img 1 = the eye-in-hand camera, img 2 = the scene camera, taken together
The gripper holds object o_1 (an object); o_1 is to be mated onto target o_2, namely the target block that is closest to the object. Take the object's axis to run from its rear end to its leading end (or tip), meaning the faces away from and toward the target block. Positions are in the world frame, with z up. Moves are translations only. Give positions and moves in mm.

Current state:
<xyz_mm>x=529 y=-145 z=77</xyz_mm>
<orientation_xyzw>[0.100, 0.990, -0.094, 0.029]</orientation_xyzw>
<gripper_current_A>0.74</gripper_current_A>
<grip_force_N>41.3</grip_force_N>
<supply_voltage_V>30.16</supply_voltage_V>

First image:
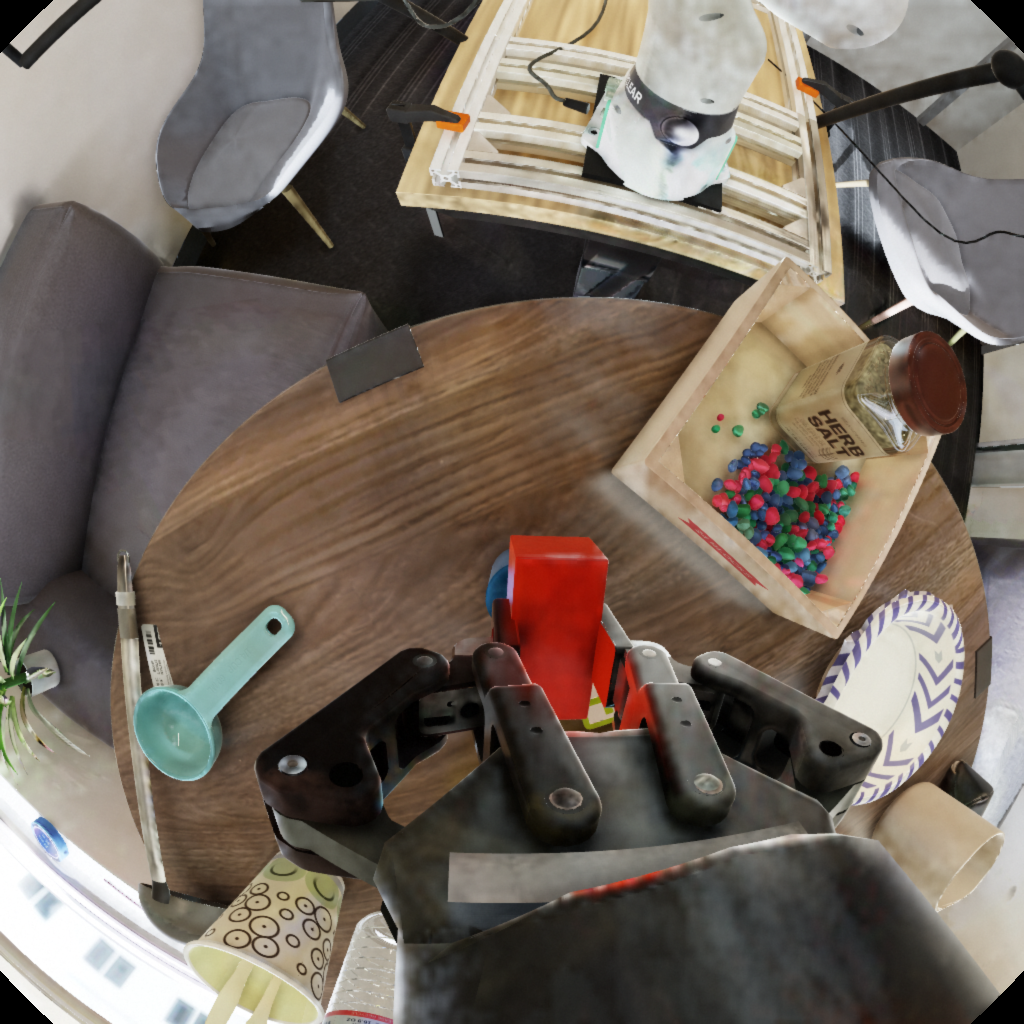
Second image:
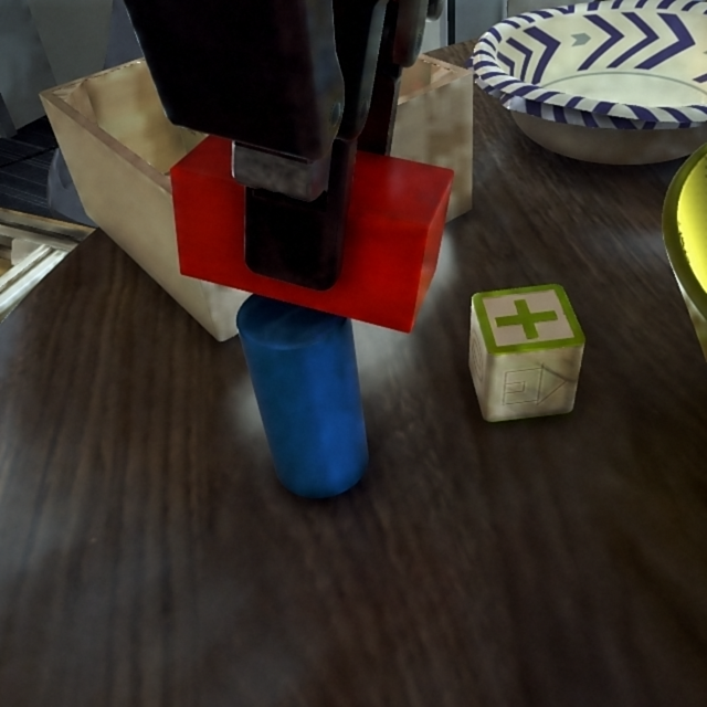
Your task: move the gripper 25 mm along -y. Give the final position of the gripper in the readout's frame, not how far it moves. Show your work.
Now at x=529 y=-145 z=77
Move by x=0 y=-25 z=0
x: 529 + 0 = 529
y: -145 - 25 = -170
z: 77 + 0 = 77
=> x=529 y=-170 z=77

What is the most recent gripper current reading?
0.74 A
